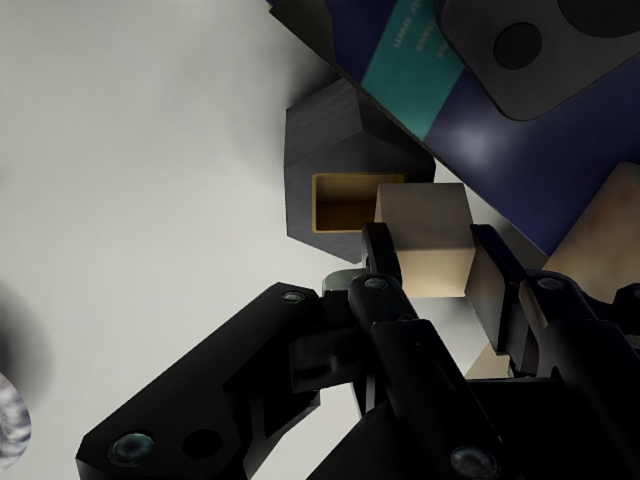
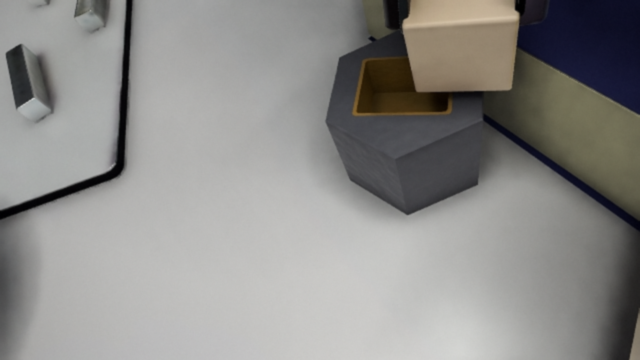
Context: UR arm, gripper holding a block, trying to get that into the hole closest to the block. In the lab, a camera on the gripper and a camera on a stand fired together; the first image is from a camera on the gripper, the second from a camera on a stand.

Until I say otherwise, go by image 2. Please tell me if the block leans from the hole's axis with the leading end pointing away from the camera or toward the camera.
Away
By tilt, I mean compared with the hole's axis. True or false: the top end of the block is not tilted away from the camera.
True
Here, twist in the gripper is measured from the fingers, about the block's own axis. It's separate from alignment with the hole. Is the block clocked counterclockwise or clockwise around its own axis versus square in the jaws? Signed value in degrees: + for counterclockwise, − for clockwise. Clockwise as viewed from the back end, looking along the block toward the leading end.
-1
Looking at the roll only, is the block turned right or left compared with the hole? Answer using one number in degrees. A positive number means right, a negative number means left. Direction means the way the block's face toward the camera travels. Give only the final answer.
0
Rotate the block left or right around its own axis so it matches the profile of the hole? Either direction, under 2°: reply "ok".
ok
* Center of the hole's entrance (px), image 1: (358,203)
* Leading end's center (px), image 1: (416,207)
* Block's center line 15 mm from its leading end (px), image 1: (423,240)
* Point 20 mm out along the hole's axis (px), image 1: (363,242)
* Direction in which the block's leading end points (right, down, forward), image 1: [-0.03, -0.72, 0.70]
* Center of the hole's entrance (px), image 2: (403,84)
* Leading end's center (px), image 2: (463,62)
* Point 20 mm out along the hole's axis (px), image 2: (396,37)
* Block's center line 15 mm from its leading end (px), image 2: (464,28)
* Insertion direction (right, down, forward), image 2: [0.26, 0.49, 0.83]
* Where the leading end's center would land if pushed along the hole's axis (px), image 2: (463,76)
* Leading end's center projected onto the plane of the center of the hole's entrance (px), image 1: (413,196)
